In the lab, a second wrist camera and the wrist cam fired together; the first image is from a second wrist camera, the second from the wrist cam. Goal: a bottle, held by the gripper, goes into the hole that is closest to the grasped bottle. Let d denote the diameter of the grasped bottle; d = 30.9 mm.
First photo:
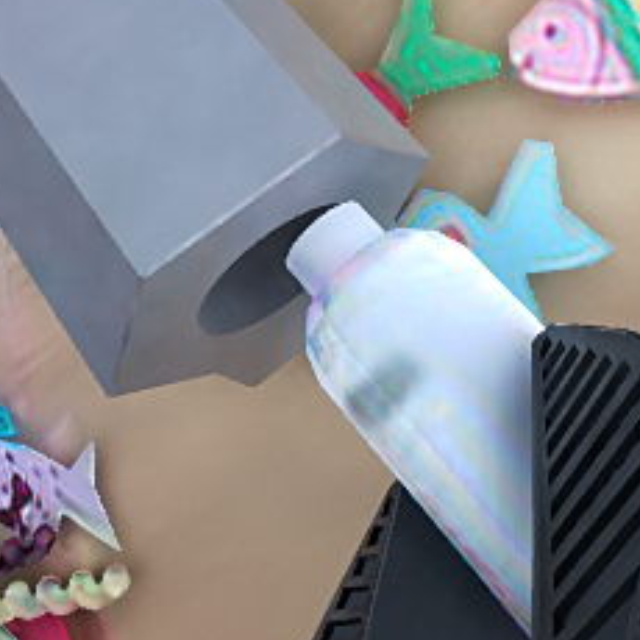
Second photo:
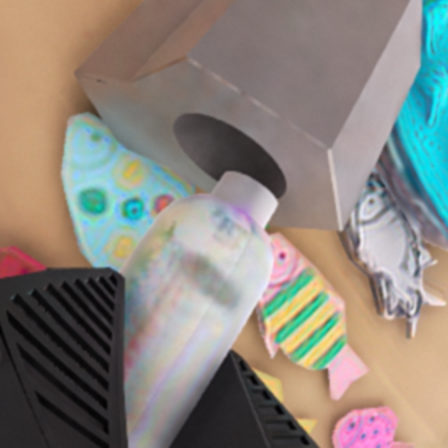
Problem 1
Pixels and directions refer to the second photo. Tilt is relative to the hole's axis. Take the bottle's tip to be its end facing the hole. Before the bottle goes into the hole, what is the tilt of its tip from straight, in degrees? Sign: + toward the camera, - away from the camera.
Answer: +3°

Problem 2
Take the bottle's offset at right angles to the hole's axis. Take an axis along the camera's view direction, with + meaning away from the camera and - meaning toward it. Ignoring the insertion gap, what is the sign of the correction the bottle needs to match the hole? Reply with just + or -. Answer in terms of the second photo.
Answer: -

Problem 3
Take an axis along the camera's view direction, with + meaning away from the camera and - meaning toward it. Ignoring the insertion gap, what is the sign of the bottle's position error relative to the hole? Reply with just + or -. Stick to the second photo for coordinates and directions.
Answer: +

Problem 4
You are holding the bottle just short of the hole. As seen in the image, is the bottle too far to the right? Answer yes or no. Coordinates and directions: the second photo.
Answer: Yes

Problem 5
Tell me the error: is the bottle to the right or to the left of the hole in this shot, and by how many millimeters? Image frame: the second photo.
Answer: To the right, 8.8 millimeters

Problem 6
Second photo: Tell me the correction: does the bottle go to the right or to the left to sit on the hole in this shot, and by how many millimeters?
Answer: To the left, 8.8 millimeters
